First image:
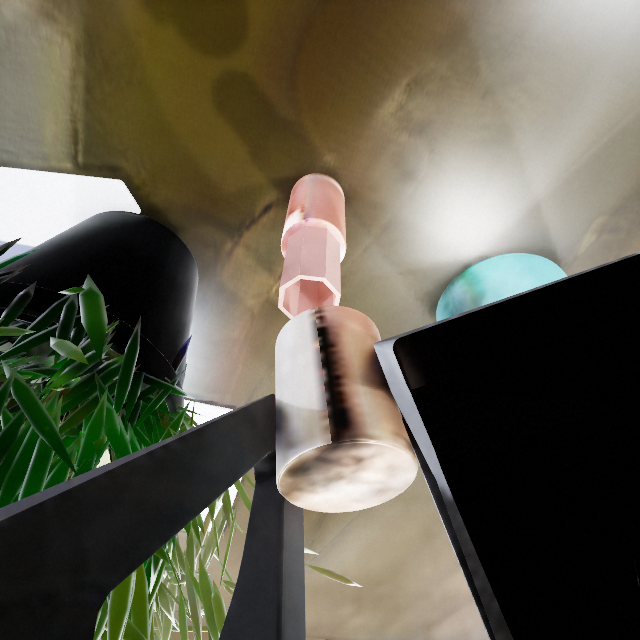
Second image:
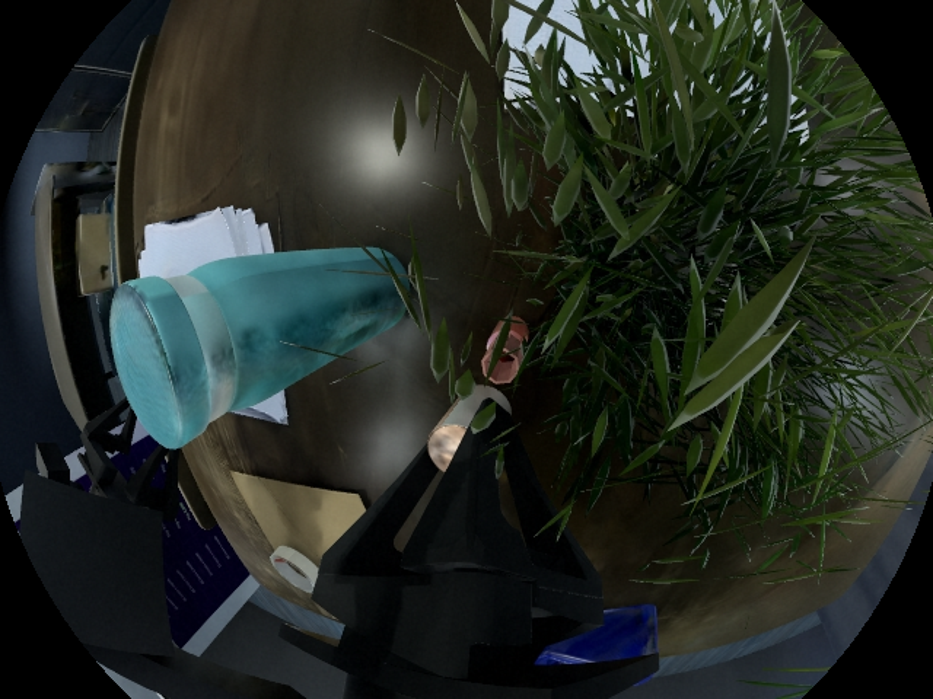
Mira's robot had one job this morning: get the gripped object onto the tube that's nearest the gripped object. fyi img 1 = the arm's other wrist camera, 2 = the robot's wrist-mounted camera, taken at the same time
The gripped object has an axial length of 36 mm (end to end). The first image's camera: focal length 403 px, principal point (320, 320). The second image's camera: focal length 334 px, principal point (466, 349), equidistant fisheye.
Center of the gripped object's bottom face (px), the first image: (327, 345)
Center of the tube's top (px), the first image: (309, 301)
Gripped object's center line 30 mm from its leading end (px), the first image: (343, 453)
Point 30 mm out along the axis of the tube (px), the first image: (303, 371)
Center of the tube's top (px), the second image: (500, 366)
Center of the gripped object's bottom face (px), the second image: (484, 409)
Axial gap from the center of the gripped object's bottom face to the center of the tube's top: 29.9 mm
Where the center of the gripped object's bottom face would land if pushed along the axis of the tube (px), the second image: (493, 385)
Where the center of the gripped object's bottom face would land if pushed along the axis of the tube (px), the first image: (329, 276)

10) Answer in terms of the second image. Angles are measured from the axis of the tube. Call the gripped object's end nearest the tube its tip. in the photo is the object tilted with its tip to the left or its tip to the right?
right

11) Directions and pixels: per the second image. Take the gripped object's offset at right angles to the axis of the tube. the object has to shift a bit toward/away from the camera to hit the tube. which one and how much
toward, 11.6 mm

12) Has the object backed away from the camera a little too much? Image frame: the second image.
Yes

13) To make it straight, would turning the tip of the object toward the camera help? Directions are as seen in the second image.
No

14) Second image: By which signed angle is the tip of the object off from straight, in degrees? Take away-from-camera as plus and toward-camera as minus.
-4°
